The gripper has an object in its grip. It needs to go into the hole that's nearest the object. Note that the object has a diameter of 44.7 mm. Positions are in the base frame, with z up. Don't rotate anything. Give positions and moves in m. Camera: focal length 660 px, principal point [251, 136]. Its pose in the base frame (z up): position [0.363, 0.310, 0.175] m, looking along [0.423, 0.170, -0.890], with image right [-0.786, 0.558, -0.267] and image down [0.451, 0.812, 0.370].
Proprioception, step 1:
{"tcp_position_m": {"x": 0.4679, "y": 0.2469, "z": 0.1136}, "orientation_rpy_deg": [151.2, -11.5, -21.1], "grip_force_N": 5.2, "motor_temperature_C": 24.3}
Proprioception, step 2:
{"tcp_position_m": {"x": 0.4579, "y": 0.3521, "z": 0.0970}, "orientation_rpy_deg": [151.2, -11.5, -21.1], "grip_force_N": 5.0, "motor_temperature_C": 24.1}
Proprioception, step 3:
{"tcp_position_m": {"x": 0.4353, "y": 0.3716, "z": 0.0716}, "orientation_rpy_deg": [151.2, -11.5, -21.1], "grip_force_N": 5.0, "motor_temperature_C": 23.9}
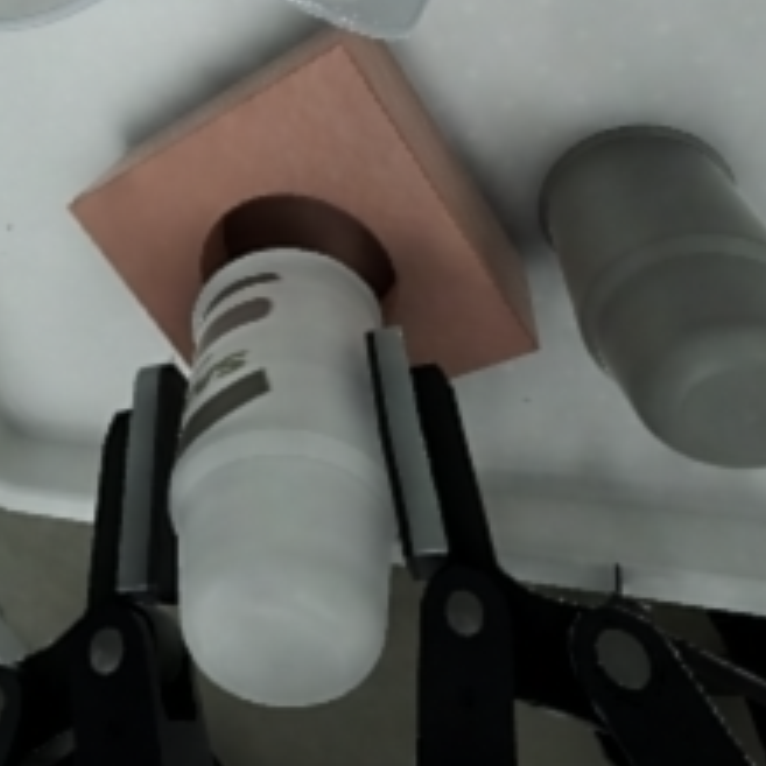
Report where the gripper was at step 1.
{"x": 0.4679, "y": 0.2469, "z": 0.1136}
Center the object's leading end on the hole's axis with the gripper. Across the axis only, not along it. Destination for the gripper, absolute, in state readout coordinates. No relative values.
{"x": 0.4308, "y": 0.3662, "z": 0.0716}
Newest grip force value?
5.0 N
